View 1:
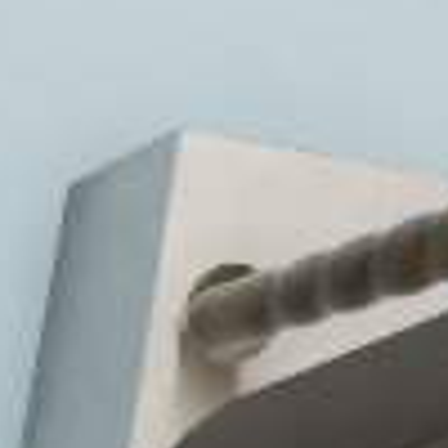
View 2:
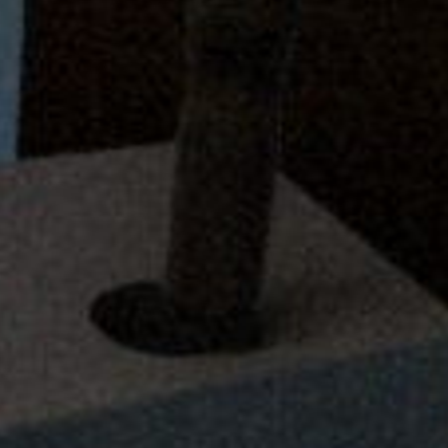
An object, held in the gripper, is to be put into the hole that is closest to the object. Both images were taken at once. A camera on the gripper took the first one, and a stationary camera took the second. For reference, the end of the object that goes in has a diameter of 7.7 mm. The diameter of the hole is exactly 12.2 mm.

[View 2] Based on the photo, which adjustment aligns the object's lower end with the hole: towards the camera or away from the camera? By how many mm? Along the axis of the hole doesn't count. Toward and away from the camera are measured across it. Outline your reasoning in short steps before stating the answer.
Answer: View 2: leading end at (210, 307), hole at (168, 317)
View 1: leading end at (215, 321), hole at (233, 313)
Let g be the gap along the axis, d the offset away from view 2's camera, and s the offset to the right in view 2
s ≈ 3.1 mm
In view 2 it looks 1.2 mm out along the axis: 0.87 g + 0.5 d - 0.01 s = 1.2
In view 1 it looks 0.3 mm across the axis (down is positive): 0.83 d + 0.56 s = 0.3
Solving: g = 2.4 mm, d = -1.7 mm
Final answer: Away, 1.7 mm
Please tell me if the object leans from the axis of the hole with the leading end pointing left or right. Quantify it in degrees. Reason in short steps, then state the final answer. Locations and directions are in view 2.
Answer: Leading end at (210, 307)
10 mm back along its center line: (222, 195)
If it were straight, that would be at (221, 194)
The difference has a component of 1.1 px right
At about 13.46 px/mm, that's 1.1 / 13.46 = 0.1 mm
Its rear end leans asin(0.1 / 10) = 1° that way, so its leading end points left
Final answer: Left, 1 deg
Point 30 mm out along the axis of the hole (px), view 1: (356, 271)
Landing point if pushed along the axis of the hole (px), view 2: (207, 333)
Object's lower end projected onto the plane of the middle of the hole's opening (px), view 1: (206, 324)
